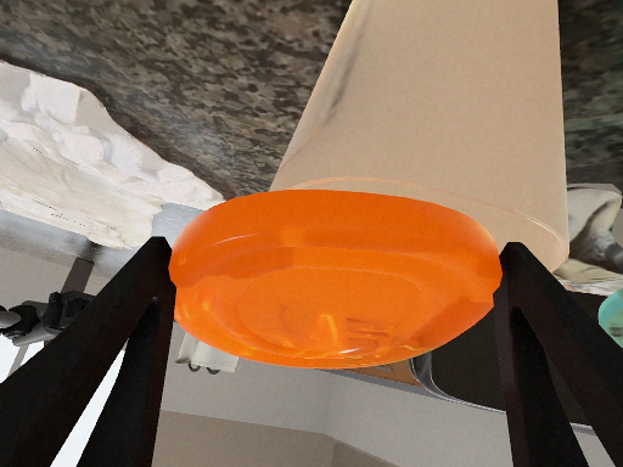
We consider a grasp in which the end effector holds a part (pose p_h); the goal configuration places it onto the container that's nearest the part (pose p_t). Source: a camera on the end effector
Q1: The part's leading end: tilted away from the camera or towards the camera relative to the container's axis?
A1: away
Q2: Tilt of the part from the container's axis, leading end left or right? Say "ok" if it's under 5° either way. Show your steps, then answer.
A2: Leading end at x=319, y=299
10 mm back along its center line: x=318, y=327
If it were straight, that would be at x=313, y=327
The difference has a component of 5.7 px right
At about 2.91 px/mm, that's 5.7 / 2.91 = 2.0 mm
Its rear end leans asin(2.0 / 10) = 12° that way, so its leading end points left
=> left
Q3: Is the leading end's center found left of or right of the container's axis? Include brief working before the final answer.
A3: Leading end at x=319, y=299, container at x=380, y=258
Gap along the axis ≈ 18.2 mm
Pushed straight on, it lands at x=330, y=251
Its miss has a component of 51.1 px left
Scale that way ≈ 2.8 px/mm
Offset = 51.1 / 2.8 = 18.2 mm
=> left
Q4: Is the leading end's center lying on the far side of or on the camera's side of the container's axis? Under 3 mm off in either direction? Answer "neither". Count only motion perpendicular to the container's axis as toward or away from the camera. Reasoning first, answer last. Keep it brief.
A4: Leading end at x=319, y=299, container at x=380, y=258
Gap along the axis ≈ 18.2 mm
Pushed straight on, it lands at x=330, y=251
Its miss has a component of 3.2 px away from the camera
Scale that way ≈ 0.79 px/mm
Offset = 3.2 / 0.79 = 4.1 mm
=> far side
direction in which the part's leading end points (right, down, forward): [0.04, -0.86, 0.50]
